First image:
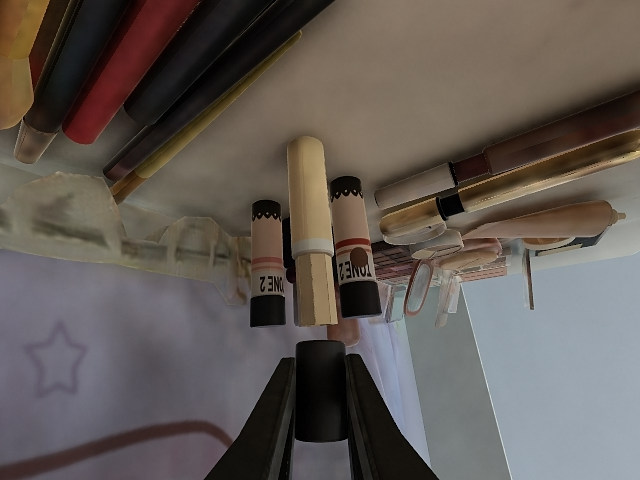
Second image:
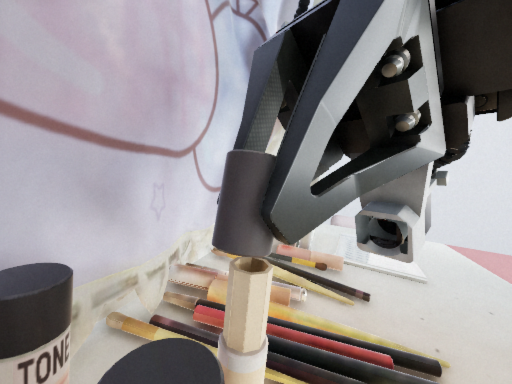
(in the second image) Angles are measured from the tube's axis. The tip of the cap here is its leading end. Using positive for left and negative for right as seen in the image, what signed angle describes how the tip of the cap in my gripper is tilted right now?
3°

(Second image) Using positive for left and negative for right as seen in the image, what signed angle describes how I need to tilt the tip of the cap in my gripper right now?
-3°

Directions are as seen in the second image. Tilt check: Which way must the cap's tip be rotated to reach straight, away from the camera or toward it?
The tip must be rotated 8° away from the camera.

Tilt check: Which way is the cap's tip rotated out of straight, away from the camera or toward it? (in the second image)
The tip is rotated 8° toward the camera.

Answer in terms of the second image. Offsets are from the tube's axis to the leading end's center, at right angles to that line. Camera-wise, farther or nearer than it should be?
Nearer

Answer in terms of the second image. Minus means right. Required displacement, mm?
-4 mm
